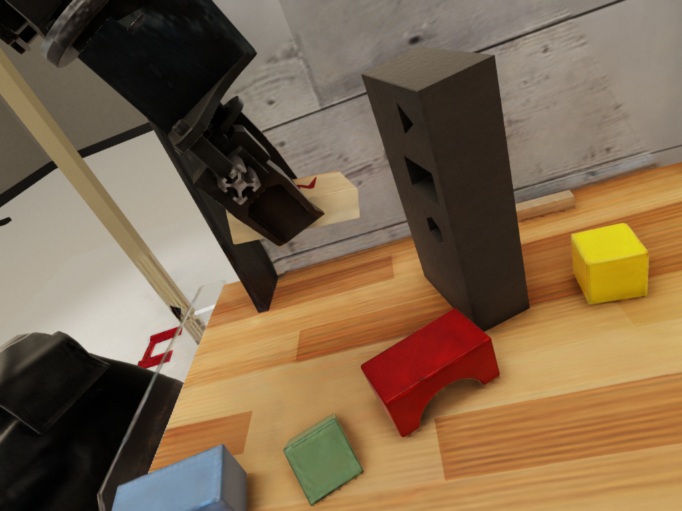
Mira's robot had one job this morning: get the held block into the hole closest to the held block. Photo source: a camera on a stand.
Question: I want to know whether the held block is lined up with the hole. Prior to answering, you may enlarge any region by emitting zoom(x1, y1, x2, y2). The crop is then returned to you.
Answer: zoom(160, 50, 460, 350)
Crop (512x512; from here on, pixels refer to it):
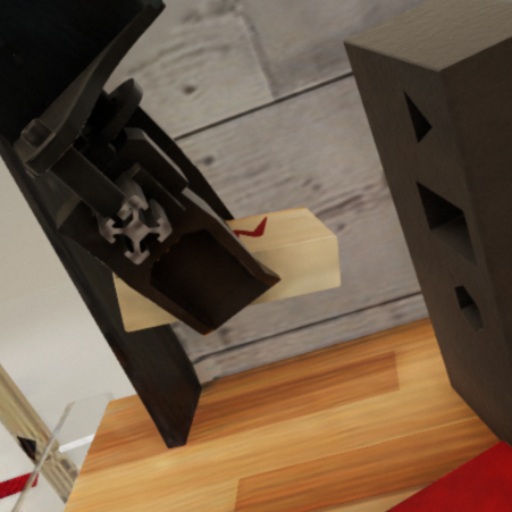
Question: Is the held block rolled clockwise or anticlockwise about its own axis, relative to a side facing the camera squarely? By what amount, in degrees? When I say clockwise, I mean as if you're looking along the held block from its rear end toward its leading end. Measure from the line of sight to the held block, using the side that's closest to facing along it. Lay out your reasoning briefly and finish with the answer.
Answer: Across its leading end, its midline runs from (322, 219) to (325, 268)
Square to the camera, that would run from (319, 218) to (328, 270)
So it's rolled about 22° clockwise
Answer: 22° clockwise
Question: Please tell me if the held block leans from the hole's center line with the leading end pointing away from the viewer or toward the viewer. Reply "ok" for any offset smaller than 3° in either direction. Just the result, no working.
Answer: Away
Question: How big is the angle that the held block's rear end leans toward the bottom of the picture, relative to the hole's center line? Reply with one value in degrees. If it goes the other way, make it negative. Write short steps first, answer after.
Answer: Leading end at (323, 244)
50 mm back along its center line: (152, 276)
If it were straight, that would be at (168, 320)
The difference has a component of 45.4 px toward the top of the picture
At about 3.59 px/mm, that's 45.4 / 3.59 = 12.6 mm
Its rear end leans asin(12.6 / 50) = 15° that way, so its leading end points toward the bottom of the picture
Answer: -15
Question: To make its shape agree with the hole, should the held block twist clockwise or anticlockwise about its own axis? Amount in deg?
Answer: 1° clockwise
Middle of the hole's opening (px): (445, 222)
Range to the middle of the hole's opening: 22.0 cm
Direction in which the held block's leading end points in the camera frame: [0.95, -0.21, 0.22]
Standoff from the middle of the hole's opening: 35.4 mm
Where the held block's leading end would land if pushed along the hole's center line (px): (431, 192)
